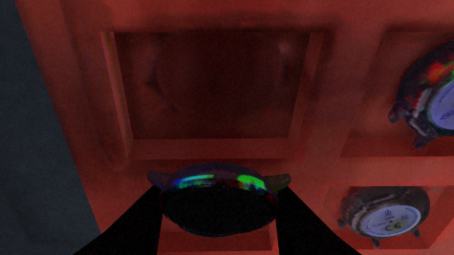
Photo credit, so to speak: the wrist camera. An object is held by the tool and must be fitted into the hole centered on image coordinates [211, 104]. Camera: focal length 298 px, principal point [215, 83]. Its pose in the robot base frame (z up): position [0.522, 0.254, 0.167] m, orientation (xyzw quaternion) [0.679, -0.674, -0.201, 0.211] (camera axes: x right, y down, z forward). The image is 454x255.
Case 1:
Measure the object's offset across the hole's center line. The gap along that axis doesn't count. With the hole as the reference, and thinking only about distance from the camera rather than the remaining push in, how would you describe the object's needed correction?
Closer to the camera

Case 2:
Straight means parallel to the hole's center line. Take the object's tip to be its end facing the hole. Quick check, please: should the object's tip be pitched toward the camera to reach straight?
No

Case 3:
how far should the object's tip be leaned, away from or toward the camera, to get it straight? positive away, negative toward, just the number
+9°

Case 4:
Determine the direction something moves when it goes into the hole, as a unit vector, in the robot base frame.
[0.00, 0.00, -1.00]

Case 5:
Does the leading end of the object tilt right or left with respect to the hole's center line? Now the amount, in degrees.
Right, 4°

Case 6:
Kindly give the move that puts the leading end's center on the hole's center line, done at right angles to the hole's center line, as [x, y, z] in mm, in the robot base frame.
[30.0, 3.0, 0.0]

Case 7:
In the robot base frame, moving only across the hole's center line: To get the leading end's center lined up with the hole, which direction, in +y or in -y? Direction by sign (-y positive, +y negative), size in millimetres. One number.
-3.0

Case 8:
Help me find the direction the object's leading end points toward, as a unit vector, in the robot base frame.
[0.16, -0.06, -0.98]

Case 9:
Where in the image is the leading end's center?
[219, 184]

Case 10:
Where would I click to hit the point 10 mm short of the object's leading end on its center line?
[218, 211]

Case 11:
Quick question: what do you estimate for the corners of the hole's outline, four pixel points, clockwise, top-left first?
[97, 30], [325, 31], [295, 159], [126, 159]

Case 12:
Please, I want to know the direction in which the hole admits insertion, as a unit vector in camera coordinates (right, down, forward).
[-0.01, -0.56, 0.83]

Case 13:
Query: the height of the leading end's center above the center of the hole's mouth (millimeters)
10.8 mm

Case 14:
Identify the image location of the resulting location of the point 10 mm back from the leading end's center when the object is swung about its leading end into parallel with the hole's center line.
[220, 208]

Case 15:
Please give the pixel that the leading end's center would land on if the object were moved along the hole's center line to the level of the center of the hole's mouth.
[218, 162]
